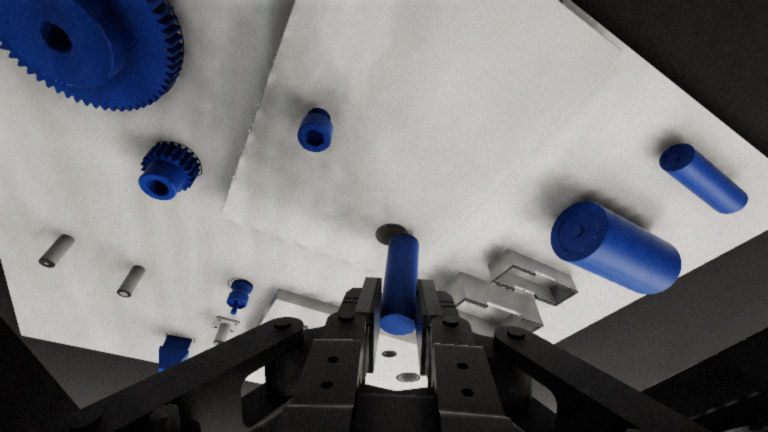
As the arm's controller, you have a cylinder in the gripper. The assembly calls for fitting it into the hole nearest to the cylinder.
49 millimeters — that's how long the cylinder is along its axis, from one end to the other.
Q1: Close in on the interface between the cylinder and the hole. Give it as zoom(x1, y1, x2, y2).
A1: zoom(320, 190, 480, 350)
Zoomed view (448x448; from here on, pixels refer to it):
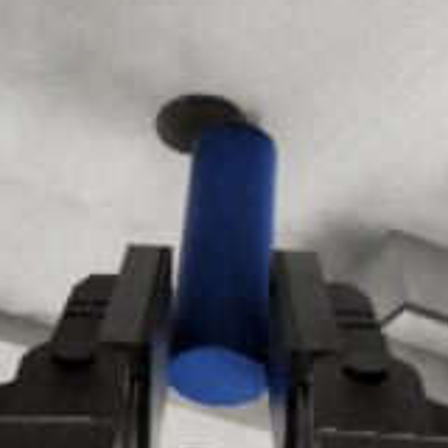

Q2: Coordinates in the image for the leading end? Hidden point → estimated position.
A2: (234, 151)

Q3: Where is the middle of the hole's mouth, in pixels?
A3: (200, 126)

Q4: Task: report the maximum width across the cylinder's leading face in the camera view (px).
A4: 85 px

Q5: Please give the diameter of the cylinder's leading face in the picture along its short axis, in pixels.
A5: 60 px

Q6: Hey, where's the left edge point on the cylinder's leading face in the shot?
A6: (192, 149)

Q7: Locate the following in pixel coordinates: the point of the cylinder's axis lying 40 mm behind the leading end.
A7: (220, 328)

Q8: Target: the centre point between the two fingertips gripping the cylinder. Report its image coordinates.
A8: (218, 326)

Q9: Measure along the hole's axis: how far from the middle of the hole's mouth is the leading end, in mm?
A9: 2.5 mm

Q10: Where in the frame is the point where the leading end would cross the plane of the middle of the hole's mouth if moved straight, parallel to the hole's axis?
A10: (234, 141)

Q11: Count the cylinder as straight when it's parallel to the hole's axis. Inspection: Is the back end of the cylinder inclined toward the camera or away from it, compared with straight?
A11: The back end is inclined 4° toward the camera.

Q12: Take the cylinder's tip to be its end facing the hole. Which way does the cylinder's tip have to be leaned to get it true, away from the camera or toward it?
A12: Toward

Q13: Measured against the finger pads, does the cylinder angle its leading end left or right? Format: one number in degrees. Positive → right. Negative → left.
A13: 3

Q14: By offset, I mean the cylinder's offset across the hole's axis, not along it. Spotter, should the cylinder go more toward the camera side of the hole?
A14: Yes

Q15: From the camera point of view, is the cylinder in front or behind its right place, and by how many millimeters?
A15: Behind, 4.4 mm
